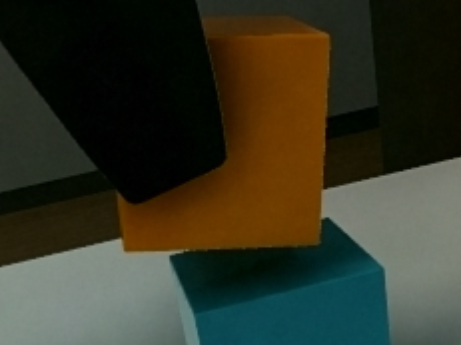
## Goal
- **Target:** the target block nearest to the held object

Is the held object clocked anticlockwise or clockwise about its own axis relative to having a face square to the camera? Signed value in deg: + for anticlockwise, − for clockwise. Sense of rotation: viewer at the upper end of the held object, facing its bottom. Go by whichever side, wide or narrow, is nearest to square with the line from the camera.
7

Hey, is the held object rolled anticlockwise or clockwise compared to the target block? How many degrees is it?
clockwise, 3°

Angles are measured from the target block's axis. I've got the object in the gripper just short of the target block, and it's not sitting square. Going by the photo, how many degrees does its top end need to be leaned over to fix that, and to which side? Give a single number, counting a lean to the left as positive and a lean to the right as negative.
10°

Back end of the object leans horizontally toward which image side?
Right

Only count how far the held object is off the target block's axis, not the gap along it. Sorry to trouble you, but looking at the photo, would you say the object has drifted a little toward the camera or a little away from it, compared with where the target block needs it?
away

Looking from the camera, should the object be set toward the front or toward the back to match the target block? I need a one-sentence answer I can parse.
It should be set toward the front.

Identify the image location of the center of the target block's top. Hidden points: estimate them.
(267, 259)

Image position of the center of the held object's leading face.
(211, 222)

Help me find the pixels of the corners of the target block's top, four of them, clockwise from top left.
(166, 253), (329, 215), (386, 266), (192, 313)

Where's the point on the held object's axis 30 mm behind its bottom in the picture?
(210, 77)

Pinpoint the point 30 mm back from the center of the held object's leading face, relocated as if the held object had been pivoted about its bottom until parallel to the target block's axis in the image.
(185, 80)

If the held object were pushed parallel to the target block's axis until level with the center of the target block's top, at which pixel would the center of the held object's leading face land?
(218, 260)
